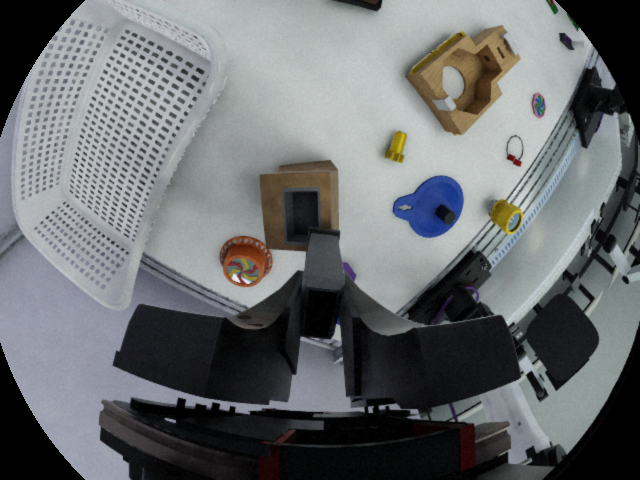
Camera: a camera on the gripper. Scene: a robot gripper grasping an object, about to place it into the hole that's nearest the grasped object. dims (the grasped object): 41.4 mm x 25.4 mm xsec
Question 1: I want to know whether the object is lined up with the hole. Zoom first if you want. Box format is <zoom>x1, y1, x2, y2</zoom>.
<zoom>180, 100, 390, 310</zoom>
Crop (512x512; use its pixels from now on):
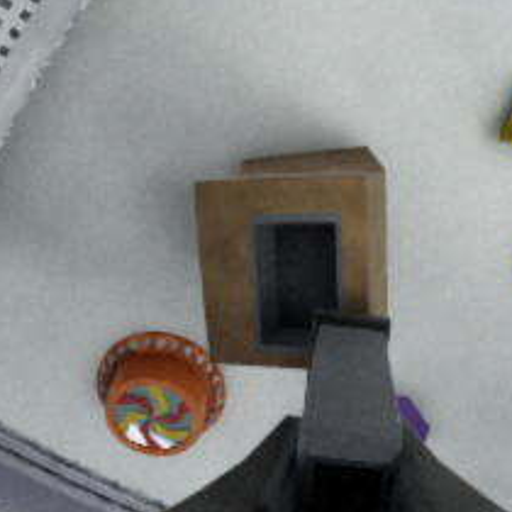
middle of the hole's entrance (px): (296, 286)
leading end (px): (345, 369)
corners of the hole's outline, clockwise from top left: (253, 223), (335, 222), (339, 348), (261, 344)
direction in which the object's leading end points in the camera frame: [0.02, -0.32, 0.95]
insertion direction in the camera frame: [0.22, -0.33, 0.92]
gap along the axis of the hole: 11.7 mm
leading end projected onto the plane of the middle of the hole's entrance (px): (352, 358)
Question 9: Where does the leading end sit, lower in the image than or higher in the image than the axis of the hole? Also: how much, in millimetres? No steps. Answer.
25.8 mm lower
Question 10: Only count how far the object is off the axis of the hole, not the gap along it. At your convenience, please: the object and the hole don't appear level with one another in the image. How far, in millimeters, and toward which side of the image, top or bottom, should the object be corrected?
Toward the top, 25.8 mm
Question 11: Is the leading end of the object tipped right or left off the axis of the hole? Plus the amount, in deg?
12° left
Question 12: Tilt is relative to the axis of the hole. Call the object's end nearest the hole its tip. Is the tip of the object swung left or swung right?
It's swung left.
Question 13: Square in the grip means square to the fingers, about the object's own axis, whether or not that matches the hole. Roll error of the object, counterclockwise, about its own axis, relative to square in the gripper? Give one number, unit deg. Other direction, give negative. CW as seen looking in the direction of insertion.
-7
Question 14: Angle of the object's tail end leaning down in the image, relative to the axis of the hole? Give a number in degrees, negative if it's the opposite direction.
-1
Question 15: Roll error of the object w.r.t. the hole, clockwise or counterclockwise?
clockwise
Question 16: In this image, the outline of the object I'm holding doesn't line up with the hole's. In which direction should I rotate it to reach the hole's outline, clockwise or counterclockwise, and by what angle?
Counterclockwise, 8°.
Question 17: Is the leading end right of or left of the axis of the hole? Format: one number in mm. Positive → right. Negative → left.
20.6
